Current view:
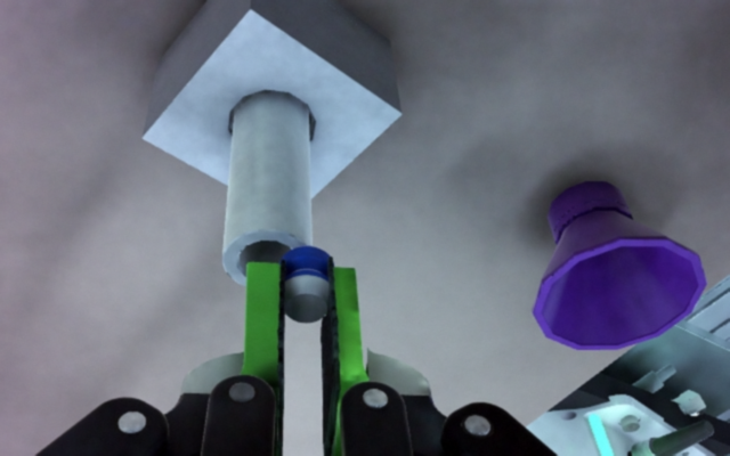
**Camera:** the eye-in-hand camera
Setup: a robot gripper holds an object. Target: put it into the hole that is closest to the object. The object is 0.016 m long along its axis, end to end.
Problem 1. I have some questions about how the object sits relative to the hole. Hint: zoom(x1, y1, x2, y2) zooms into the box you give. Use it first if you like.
zoom(220, 180, 420, 380)
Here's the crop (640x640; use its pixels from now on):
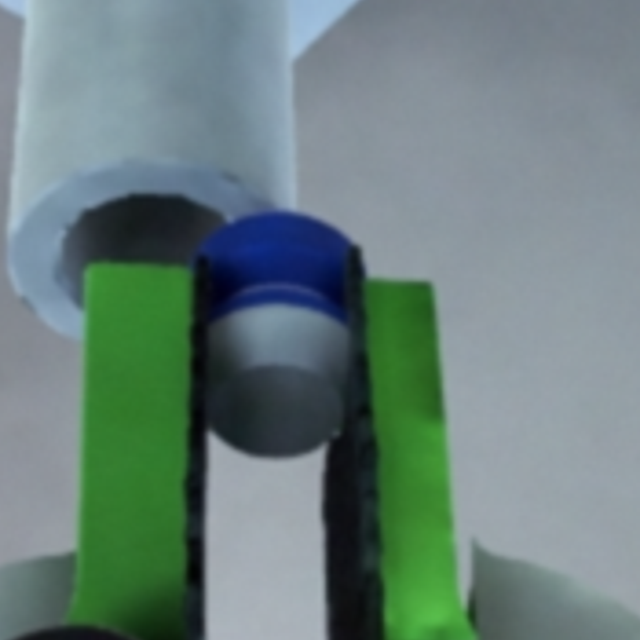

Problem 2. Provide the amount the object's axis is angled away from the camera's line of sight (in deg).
42°

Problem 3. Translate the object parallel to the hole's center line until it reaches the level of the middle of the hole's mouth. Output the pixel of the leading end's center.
(277, 213)

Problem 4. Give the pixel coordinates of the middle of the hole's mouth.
(152, 263)

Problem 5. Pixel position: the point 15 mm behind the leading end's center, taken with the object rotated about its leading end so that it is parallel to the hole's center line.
(280, 412)

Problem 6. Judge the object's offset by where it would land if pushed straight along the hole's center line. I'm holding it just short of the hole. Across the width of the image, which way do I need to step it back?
To the left.

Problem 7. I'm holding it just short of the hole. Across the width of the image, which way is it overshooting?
To the right.

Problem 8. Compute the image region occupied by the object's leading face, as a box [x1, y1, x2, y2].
[199, 198, 356, 313]

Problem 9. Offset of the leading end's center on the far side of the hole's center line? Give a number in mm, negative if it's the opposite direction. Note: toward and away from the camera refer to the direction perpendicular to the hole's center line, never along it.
-5.4

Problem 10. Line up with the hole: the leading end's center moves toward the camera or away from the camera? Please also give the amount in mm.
away, 5.4 mm

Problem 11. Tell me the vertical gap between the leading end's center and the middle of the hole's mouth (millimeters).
4.5 mm

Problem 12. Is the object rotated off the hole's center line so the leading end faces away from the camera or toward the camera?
away

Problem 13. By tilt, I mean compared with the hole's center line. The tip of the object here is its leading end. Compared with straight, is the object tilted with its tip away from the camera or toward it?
It's tilted with its tip away from the camera.
